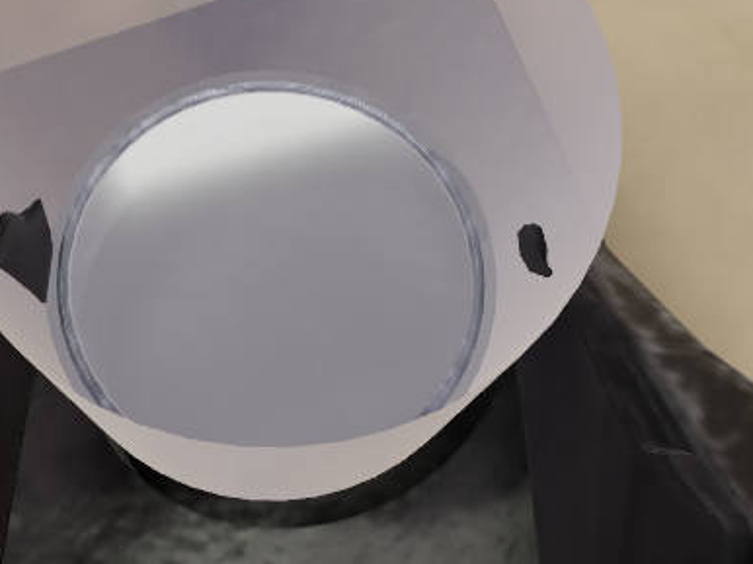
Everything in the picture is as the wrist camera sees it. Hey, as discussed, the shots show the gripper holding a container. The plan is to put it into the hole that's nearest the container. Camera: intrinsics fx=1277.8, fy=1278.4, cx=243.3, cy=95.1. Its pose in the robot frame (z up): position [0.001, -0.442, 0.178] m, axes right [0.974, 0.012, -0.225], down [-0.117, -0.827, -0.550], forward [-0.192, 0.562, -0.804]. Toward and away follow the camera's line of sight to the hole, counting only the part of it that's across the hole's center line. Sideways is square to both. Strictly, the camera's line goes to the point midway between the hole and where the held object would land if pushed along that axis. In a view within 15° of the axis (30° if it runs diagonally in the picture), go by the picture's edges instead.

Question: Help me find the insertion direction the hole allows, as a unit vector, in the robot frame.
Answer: [0.00, 0.00, -1.00]
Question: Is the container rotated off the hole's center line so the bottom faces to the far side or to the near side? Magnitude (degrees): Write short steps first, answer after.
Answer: Bottom at (270, 272)
30 mm back along its center line: (270, 168)
If it were straight, that would be at (207, 140)
The difference has a component of 46.8 px to the near side
At about 8.34 px/mm, that's 46.8 / 8.34 = 5.6 mm
Its top leans asin(5.6 / 30) = 11° that way, so its bottom points to the far side
Final answer: 11° to the far side
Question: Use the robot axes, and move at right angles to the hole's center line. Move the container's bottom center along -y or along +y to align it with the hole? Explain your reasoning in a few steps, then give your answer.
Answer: Move right ≈ 0.6 mm, along [0.92, 0.38, 0.00]
Move to the far side ≈ 0.5 mm, along [-0.38, 0.92, 0.00]
y: 0.6 × 0.38 + 0.5 × 0.92 = 0.7 mm
Final answer: +y
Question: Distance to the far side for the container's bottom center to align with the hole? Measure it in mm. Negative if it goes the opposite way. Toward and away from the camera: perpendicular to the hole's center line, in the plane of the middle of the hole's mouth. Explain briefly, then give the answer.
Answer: Bottom at (270, 272), hole at (289, 302)
Gap along the axis ≈ 10.1 mm
Pushed straight in, it lands at (286, 307)
Its miss has a component of 3.7 px to the near side
Scale that way ≈ 7.17 px/mm
Offset = 3.7 / 7.17 = 0.5 mm
Final answer: 0.5
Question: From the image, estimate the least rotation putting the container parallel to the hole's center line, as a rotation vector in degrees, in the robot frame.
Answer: [-7, -12, 0]
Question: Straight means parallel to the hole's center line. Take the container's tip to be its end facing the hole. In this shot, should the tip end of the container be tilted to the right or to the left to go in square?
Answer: It should be tilted to the right.
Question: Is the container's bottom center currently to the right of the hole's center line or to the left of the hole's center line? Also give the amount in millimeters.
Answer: 0.6 mm left
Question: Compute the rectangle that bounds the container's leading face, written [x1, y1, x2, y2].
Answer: [46, 75, 493, 503]
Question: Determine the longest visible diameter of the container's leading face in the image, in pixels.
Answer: 448
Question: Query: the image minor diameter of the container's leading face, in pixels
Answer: 425
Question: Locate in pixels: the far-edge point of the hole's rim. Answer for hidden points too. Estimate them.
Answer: (211, 138)
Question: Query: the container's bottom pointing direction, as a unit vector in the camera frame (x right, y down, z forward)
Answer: [0.02, 0.46, 0.89]
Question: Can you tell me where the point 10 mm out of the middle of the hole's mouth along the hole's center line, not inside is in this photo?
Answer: (273, 267)
